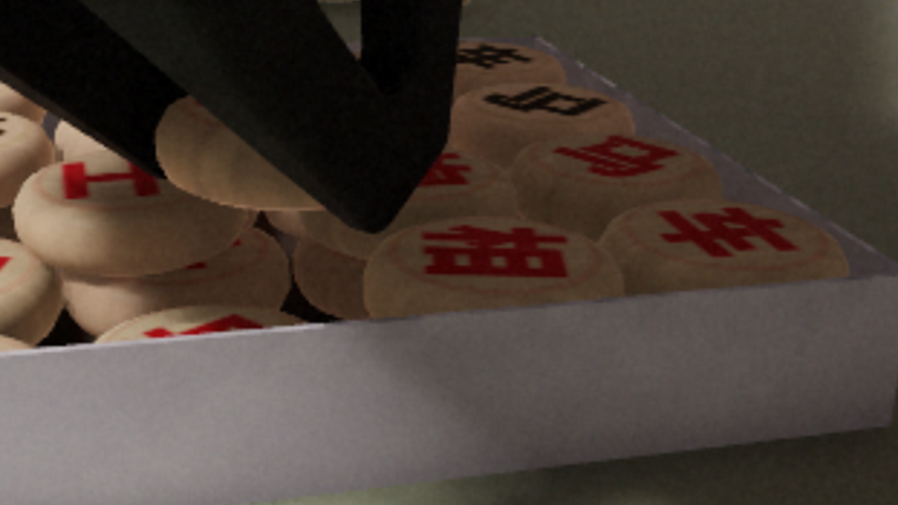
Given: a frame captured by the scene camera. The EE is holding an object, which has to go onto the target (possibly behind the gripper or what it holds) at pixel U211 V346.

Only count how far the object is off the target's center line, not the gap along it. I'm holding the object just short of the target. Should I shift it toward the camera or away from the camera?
I should shift it toward the camera.
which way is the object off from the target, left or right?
right
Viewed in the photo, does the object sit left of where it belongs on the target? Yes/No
No
